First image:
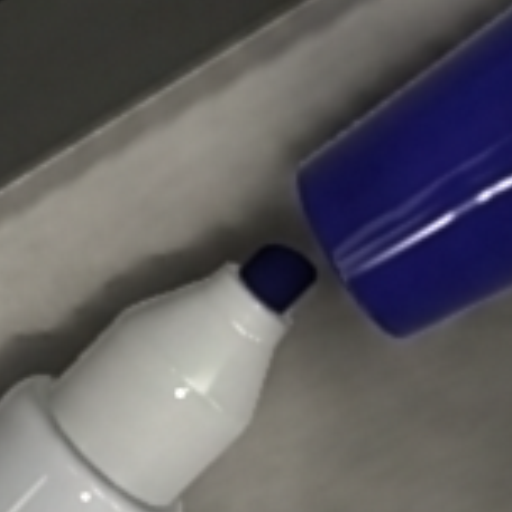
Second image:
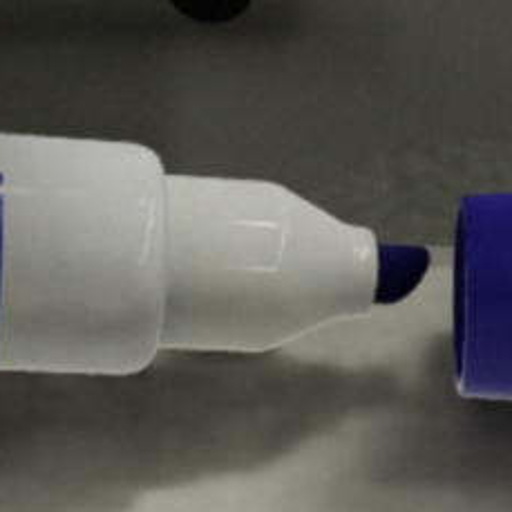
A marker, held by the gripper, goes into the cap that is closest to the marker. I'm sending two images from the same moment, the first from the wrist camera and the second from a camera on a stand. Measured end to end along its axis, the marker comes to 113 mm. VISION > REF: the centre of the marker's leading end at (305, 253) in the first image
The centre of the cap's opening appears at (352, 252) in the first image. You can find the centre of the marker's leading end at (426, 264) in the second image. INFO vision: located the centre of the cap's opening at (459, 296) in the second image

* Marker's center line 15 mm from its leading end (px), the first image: (168, 392)
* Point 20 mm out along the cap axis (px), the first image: (138, 381)
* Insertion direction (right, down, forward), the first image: [0.78, -0.47, -0.42]
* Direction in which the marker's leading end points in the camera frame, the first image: [0.66, -0.68, -0.33]
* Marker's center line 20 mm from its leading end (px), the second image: (175, 250)
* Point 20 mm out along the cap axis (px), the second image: (203, 298)
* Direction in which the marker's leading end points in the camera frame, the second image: [0.98, 0.02, 0.22]
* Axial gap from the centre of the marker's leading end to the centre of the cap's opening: 2 mm
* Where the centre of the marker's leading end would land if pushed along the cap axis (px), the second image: (458, 264)
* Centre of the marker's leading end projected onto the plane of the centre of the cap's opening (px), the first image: (334, 236)
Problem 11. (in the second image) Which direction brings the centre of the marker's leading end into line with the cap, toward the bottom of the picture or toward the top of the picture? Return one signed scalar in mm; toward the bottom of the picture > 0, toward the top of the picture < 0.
2
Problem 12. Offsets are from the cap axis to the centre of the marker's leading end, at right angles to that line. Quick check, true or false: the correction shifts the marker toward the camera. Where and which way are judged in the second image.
True
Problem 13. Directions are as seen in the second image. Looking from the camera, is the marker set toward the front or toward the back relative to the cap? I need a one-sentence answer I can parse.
It is set toward the back.
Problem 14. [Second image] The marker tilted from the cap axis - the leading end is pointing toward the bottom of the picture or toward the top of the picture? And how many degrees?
3° down
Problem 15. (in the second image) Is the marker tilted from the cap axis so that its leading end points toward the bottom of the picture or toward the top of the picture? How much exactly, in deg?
3° down
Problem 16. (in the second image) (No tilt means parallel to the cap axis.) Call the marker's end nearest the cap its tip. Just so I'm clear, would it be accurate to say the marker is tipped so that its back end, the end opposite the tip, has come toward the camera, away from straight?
Yes
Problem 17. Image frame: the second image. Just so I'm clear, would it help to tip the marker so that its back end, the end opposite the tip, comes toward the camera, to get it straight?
No
